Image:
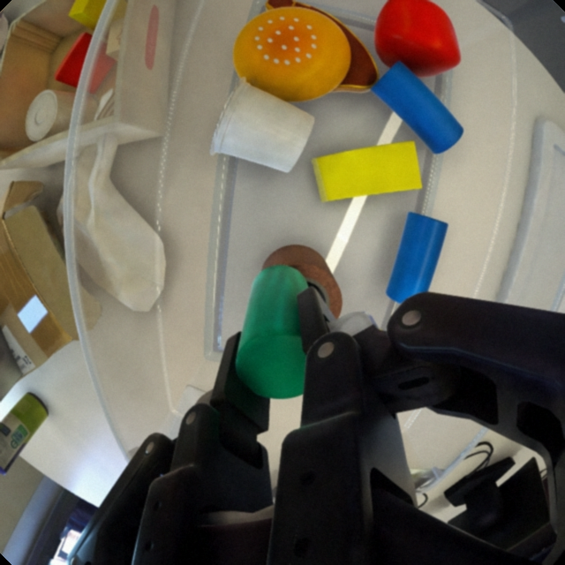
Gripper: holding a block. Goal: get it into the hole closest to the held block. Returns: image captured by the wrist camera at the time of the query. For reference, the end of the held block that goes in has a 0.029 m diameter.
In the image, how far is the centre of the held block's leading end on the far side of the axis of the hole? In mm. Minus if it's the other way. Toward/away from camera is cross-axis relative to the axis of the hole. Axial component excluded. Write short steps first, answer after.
Leading end at (279, 291), hole at (298, 306)
Gap along the axis ≈ 6.7 mm
Pushed straight in, it lands at (279, 286)
Its miss has a component of 21.2 px nearer to the camera
Scale that way ≈ 1.7 px/mm
Offset = 21.2 / 1.7 = 12.5 mm
Answer: -12.5
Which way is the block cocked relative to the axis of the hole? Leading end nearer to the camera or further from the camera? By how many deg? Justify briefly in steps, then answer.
Leading end at (279, 291)
50 mm back along its center line: (279, 349)
If it were straight, that would be at (278, 347)
The difference has a component of 2.2 px further from the camera
At about 2.38 px/mm, that's 2.2 / 2.38 = 0.9 mm
Its tail end leans asin(0.9 / 50) = 1° that way, so its leading end points nearer to the camera
Answer: 1° nearer
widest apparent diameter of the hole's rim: 55 px
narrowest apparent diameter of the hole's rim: 49 px
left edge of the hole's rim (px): (270, 307)
